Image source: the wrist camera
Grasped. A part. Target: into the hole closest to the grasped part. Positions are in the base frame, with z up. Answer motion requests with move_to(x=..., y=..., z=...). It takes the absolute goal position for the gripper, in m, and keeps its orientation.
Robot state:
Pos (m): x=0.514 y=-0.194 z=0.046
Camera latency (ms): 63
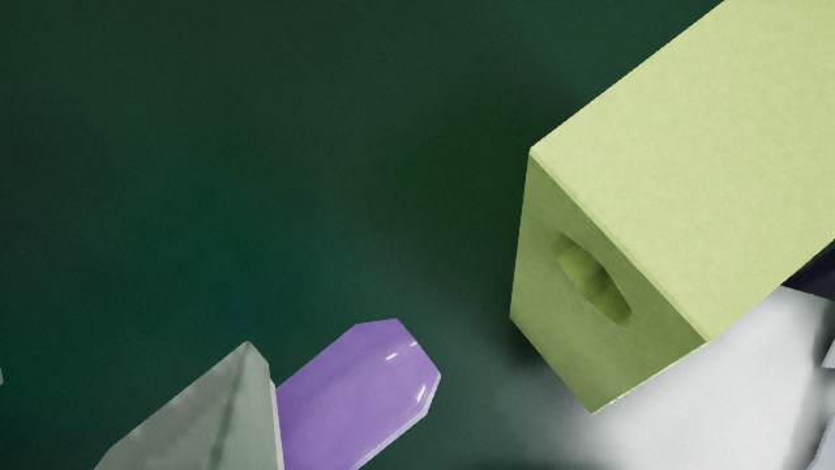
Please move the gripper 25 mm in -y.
move_to(x=0.514, y=-0.219, z=0.046)
